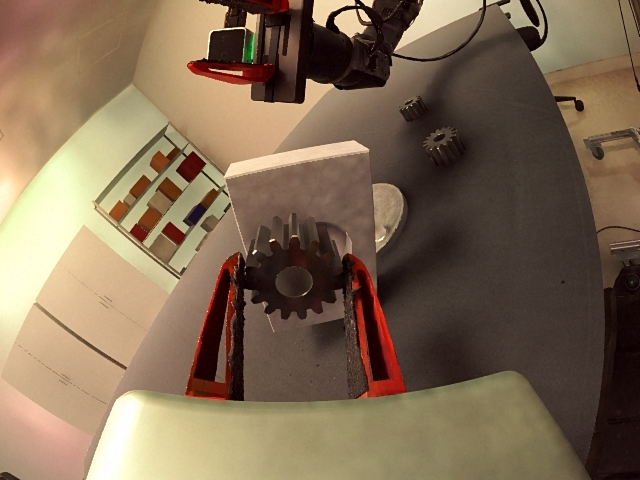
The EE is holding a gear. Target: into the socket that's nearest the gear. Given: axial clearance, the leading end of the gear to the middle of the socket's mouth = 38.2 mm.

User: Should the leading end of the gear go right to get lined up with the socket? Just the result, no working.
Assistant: yes
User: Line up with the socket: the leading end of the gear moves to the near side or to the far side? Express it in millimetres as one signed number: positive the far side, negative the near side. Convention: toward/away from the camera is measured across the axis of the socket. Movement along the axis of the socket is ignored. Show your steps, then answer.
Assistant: Leading end at x=292, y=253, socket at x=318, y=253
Gap along the axis ≈ 38.2 mm
Pushed straight in, it lands at x=287, y=220
Its miss has a component of 39.3 px to the near side
Scale that way ≈ 1.39 px/mm
Offset = 39.3 / 1.39 = 28.3 mm
Answer: +28.3
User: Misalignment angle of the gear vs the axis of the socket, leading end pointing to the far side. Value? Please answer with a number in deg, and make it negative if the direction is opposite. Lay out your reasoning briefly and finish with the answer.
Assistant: If it were straight, the gear would be seen about 32° from end-on
It's seen about 29° from end-on
Its rear end leans 32 - 29 = 3° to the near side, so its leading end points to the far side
Answer: +3
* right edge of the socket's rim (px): x=352, y=244
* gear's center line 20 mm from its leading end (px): x=293, y=275
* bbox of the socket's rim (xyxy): [284, 222, 352, 280]
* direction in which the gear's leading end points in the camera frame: [-0.10, -0.44, 0.89]
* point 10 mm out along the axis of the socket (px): x=321, y=261
